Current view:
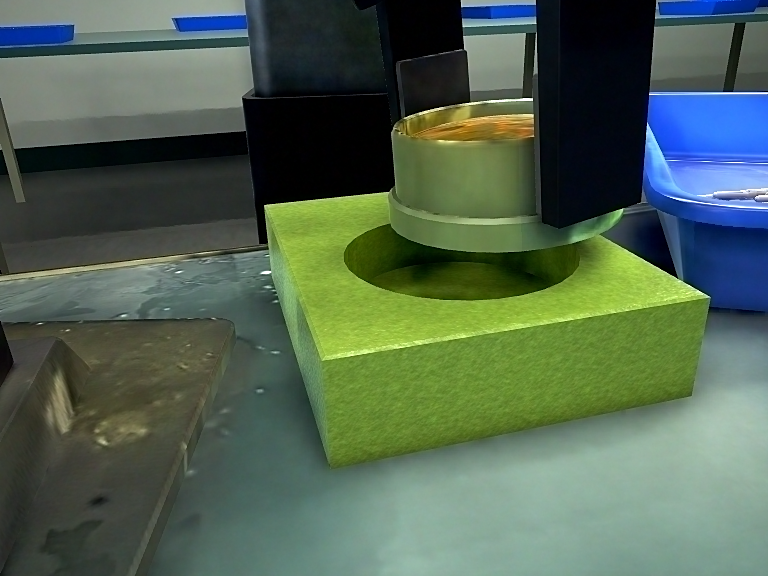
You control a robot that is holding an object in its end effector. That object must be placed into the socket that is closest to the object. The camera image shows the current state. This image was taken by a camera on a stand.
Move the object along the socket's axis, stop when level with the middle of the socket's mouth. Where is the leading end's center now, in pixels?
(501, 241)
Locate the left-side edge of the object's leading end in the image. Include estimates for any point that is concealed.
(390, 219)
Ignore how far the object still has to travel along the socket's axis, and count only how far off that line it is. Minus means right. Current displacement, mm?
-13.5 mm
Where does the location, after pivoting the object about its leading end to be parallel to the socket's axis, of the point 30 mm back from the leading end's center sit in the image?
(507, 120)
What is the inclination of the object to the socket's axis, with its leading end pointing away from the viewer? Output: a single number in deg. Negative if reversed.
1
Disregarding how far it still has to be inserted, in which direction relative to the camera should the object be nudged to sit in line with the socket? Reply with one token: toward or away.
toward
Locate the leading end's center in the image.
(502, 213)
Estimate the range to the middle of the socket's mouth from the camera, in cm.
21.0 cm
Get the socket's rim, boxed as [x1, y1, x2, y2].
[343, 215, 579, 300]
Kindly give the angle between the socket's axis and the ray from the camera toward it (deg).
69°
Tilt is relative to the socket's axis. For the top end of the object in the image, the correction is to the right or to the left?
right
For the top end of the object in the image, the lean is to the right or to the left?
left
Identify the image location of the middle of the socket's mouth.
(459, 250)
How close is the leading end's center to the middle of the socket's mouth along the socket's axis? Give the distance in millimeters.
9.6 mm
